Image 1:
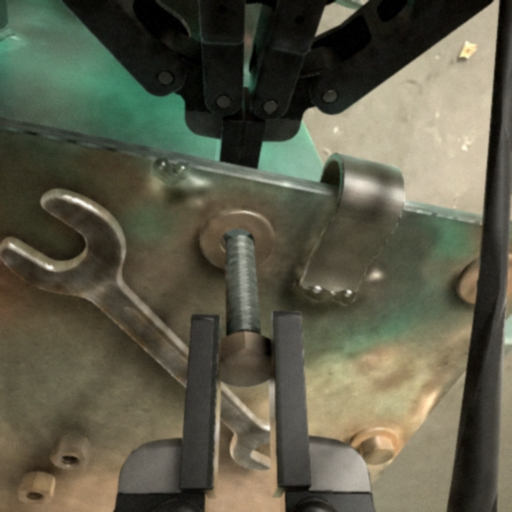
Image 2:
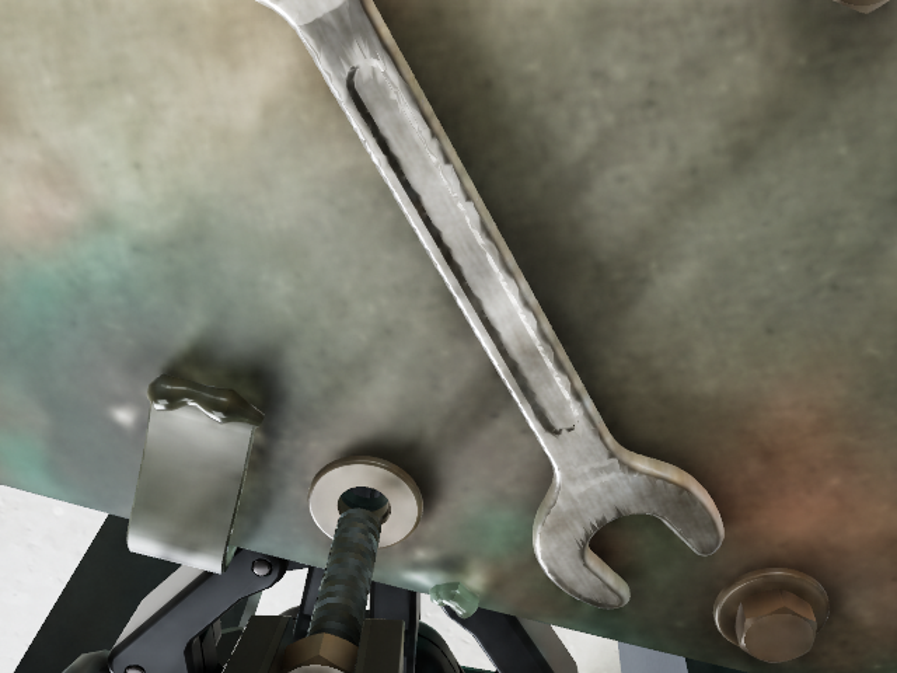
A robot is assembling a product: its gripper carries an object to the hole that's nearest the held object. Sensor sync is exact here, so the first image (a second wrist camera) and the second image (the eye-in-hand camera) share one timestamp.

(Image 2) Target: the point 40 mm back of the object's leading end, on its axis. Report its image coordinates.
[326, 668]

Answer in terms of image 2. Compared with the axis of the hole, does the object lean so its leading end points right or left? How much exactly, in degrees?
0 deg

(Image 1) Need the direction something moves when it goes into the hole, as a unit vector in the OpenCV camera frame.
[-0.08, -0.61, 0.79]

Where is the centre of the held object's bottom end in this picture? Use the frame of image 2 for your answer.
[359, 524]

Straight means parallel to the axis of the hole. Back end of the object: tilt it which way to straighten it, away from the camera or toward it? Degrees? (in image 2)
Away from the camera, 5°

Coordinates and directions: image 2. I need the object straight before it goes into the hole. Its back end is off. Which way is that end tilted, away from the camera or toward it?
Toward the camera.

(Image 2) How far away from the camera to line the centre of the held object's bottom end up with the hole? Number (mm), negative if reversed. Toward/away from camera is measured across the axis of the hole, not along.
-1.8

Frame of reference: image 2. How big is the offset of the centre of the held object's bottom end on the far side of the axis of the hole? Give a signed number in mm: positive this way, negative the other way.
+1.8

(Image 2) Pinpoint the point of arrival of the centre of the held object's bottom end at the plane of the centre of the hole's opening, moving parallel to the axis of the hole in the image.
[362, 514]

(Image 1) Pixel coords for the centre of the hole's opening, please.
[237, 243]

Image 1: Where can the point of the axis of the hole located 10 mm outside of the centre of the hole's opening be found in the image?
[239, 262]

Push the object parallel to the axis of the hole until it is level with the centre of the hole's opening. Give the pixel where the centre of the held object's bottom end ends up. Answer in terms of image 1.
[239, 238]

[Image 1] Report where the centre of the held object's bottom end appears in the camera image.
[239, 244]

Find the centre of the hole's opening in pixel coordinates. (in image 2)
[364, 507]

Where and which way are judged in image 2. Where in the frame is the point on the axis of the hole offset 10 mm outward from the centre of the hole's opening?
[356, 540]

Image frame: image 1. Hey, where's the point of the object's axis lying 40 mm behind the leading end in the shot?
[244, 349]

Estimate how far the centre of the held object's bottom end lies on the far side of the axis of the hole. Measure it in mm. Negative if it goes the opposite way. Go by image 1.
-1.7

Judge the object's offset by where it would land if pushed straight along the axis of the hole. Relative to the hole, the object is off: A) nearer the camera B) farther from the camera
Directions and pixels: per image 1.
A

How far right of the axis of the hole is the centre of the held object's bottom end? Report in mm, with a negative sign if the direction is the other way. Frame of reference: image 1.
+0.6

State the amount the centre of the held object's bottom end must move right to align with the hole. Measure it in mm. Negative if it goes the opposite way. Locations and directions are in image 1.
-0.6
